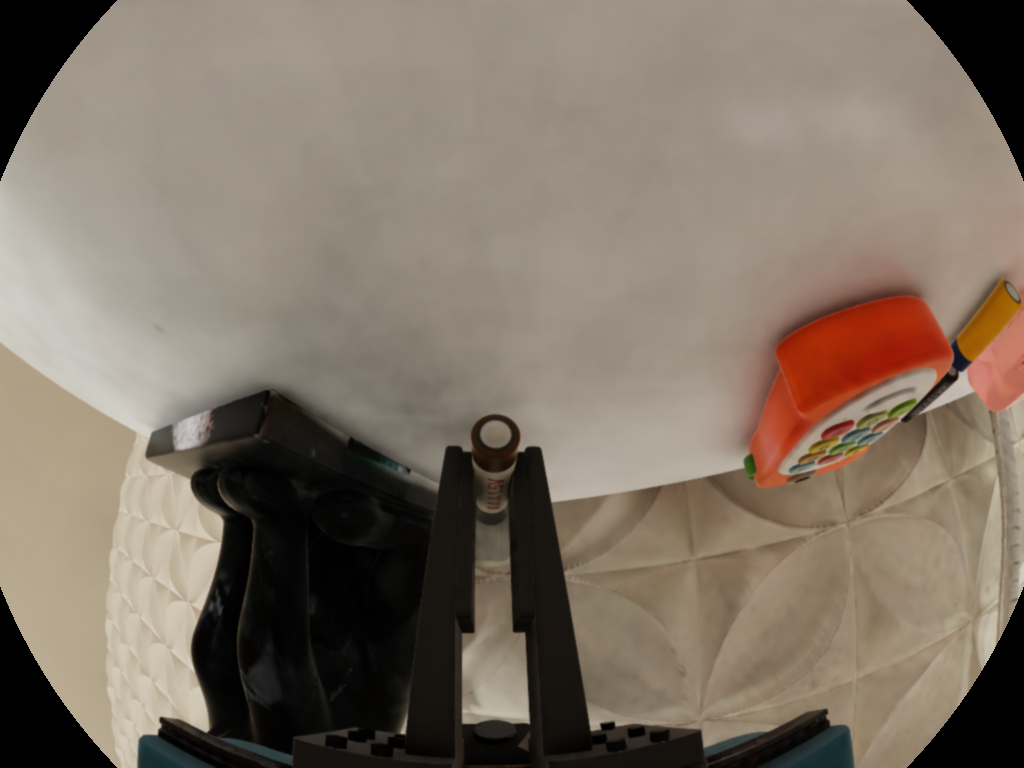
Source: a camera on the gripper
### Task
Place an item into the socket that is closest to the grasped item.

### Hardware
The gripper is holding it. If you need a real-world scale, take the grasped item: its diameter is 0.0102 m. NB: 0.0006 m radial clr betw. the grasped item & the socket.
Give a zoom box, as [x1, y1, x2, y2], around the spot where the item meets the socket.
[430, 430, 540, 540]
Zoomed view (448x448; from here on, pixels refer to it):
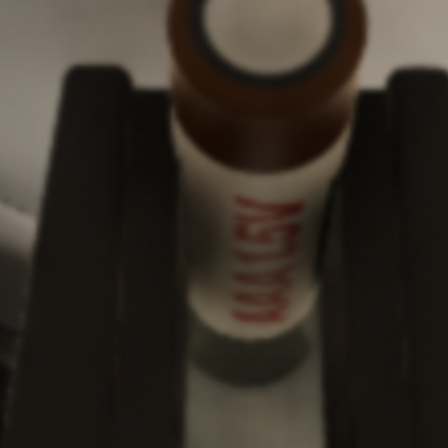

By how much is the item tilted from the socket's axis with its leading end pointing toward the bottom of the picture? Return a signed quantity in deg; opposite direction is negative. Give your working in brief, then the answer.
Leading end at (251, 276)
30 mm back along its center line: (261, 119)
If it were straight, that would be at (250, 157)
The difference has a component of 38.7 px toward the top of the picture
At about 16.54 px/mm, that's 38.7 / 16.54 = 2.3 mm
Its rear end leans asin(2.3 / 30) = 4° that way, so its leading end points toward the bottom of the picture
Answer: +4

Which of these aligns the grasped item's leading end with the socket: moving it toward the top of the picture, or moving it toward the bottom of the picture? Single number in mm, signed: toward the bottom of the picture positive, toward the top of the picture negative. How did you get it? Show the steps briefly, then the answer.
Leading end at (251, 276), socket at (247, 318)
Gap along the axis ≈ 7.8 mm
Pushed straight in, it lands at (251, 298)
Its miss has a component of 20.6 px toward the top of the picture
Scale that way ≈ 12.13 px/mm
Offset = 20.6 / 12.13 = 1.7 mm
Answer: +1.7
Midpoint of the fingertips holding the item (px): (256, 180)
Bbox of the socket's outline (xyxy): [176, 250, 319, 388]
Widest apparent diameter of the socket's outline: 143 px
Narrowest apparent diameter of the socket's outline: 136 px
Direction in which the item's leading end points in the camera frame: [-0.07, 0.57, 0.82]
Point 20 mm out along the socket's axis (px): (246, 259)
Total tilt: 5°
